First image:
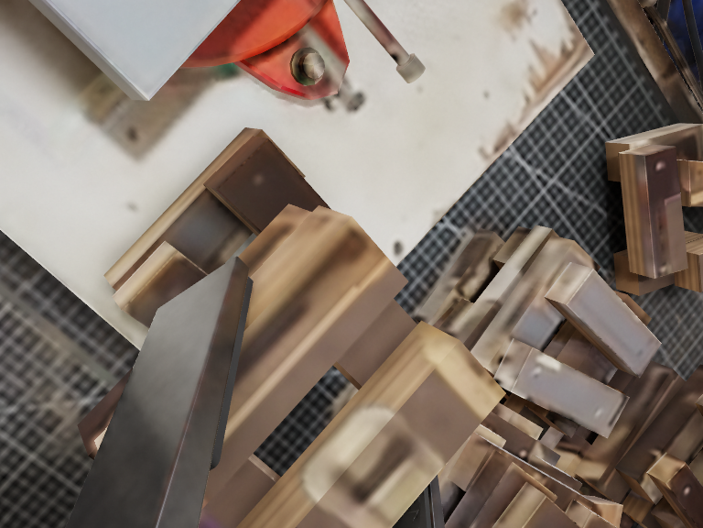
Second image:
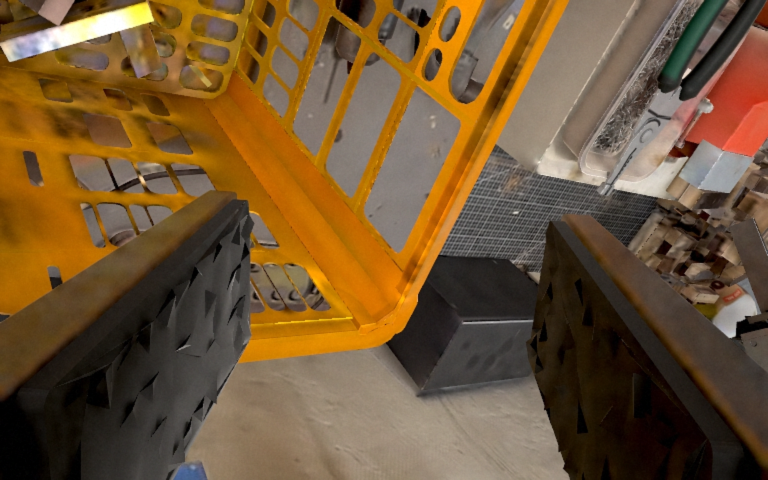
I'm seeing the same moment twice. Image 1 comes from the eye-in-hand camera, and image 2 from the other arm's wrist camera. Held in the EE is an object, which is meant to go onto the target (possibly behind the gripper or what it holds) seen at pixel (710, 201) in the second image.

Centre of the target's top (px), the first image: (229, 339)
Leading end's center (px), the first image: (270, 387)
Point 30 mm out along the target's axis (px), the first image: (263, 371)
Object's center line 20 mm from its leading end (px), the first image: (300, 417)
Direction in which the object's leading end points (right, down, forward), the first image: [-0.43, -0.20, 0.88]
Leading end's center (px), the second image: (739, 221)
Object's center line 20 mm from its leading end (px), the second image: (756, 232)
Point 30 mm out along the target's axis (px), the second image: (735, 217)
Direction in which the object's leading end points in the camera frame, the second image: [-0.51, -0.58, 0.63]
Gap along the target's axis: 35.0 mm
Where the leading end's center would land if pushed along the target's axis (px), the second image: (710, 202)
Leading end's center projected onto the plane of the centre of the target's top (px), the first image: (230, 348)
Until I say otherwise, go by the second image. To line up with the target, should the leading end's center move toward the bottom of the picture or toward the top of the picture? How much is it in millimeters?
Up, 1.3 mm
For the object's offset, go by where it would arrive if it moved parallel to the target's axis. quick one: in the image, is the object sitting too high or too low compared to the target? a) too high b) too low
b
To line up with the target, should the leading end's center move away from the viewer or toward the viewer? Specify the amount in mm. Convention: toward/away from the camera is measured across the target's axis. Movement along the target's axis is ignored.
Toward, 2.2 mm
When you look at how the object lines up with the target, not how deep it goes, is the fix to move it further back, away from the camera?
No
